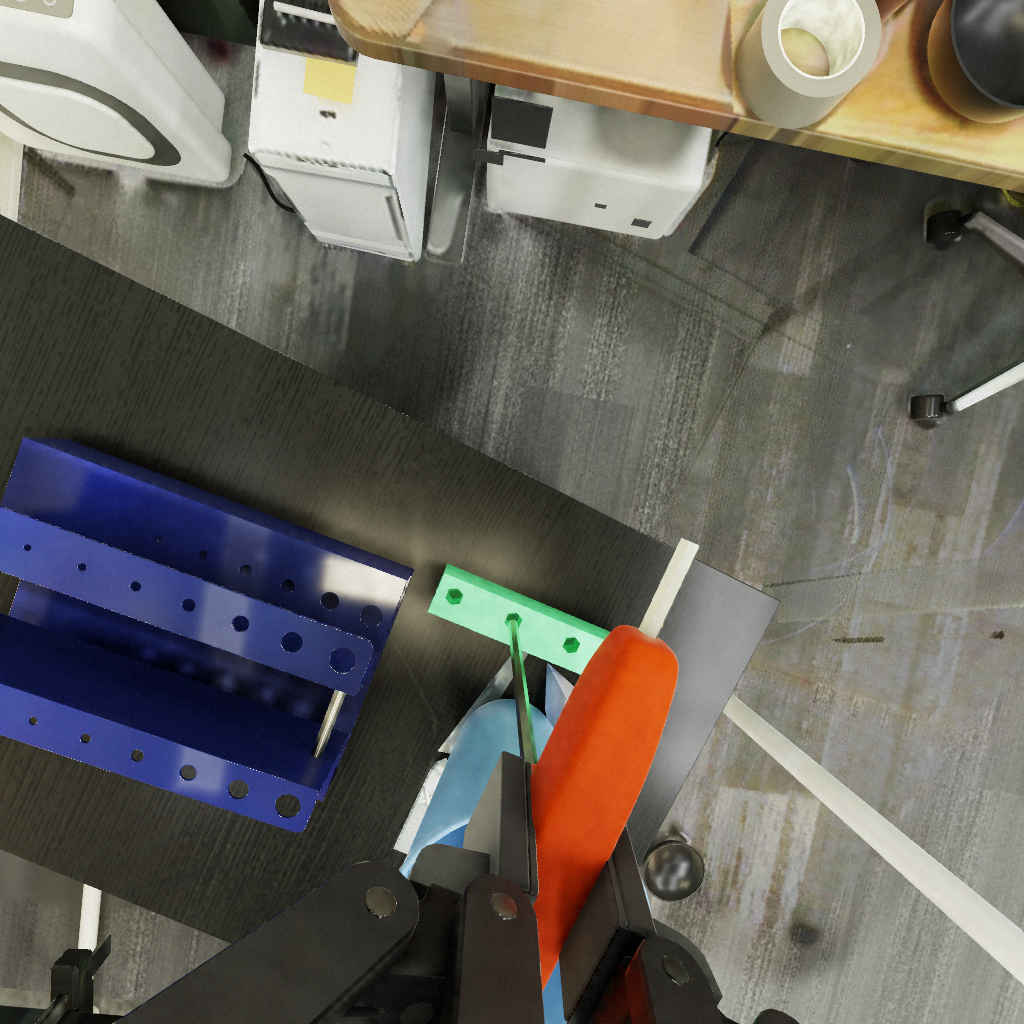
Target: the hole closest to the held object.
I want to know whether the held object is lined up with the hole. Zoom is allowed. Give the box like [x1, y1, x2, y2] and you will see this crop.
[460, 570, 560, 670]
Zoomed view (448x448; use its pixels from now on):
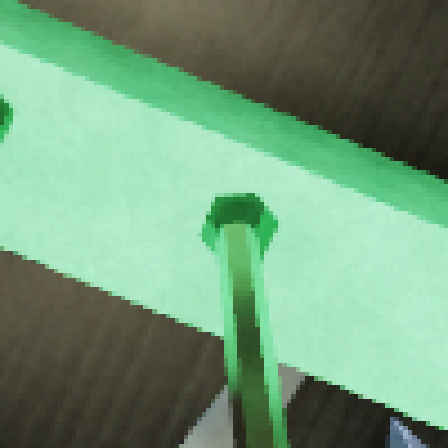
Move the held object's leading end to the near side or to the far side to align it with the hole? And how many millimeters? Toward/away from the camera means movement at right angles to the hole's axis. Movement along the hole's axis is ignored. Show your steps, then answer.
Leading end at [236, 239], hole at [239, 228]
Gap along the axis ≈ 15.1 mm
Pushed straight in, it lands at [230, 201]
Its miss has a component of 29.0 px to the near side
Scale that way ≈ 8.59 px/mm
Offset = 29.0 / 8.59 = 3.4 mm
=> 3.4 mm to the far side
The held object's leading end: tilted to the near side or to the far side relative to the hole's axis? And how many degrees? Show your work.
If it were straight, the held object would be seen about 17° from end-on
It's seen about 15° from end-on
Its back end leans 17 - 15 = 2° to the near side, so its leading end points to the far side
=> 2° to the far side
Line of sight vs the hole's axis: 17°
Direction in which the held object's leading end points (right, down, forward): [-0.05, -0.06, 1.00]
